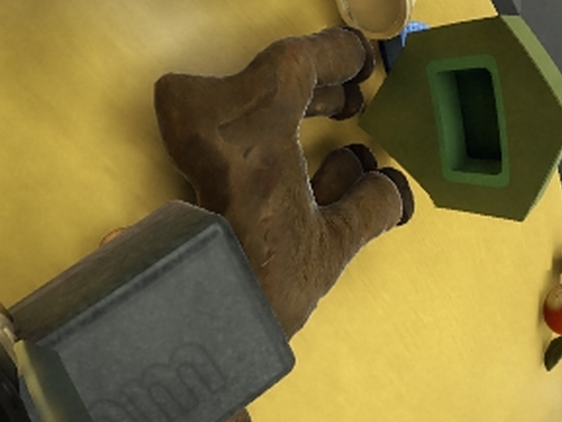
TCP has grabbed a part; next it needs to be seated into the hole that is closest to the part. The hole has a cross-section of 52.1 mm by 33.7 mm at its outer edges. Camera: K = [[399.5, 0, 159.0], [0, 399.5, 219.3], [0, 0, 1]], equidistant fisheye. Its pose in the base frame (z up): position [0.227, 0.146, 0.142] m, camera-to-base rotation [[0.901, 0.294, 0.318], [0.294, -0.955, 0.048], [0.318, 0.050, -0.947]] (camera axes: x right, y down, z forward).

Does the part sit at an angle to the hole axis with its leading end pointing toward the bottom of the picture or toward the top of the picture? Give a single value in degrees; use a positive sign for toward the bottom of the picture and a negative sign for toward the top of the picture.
-10
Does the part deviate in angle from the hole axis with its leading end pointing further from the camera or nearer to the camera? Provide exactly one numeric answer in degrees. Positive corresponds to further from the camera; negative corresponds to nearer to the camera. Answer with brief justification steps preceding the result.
If it were straight, the part would be seen about 66° from end-on
It's seen about 76° from end-on
Its rear end leans 76 - 66 = 10° further from the camera, so its leading end points nearer to the camera
Final answer: -10
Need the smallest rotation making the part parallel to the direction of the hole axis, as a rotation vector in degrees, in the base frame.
[-3, 4, -13]
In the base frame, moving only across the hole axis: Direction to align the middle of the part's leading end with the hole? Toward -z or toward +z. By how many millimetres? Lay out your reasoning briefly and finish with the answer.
Move toward the bottom of the picture ≈ -11.2 mm, along [0.58, -0.74, 0.33]
Move further from the camera ≈ 3.2 mm, along [0.21, -0.26, -0.94]
z: -11.2 × 0.33 + 3.2 × -0.94 = -6.7 mm
Final answer: 6.7 mm -z
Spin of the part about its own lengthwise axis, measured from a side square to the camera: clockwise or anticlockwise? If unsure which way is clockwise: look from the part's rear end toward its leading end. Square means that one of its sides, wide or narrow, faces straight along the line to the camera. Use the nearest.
Clockwise
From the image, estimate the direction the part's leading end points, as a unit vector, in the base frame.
[0.63, 0.77, 0.09]
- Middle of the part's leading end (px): x=241, y=279
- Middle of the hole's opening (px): x=469, y=122
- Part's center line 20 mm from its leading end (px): x=178, y=324
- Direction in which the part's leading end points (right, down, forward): [0.82, -0.55, 0.16]
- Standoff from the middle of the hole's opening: 150.7 mm
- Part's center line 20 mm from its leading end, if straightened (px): x=173, y=312
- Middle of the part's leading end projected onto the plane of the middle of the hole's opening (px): x=484, y=140
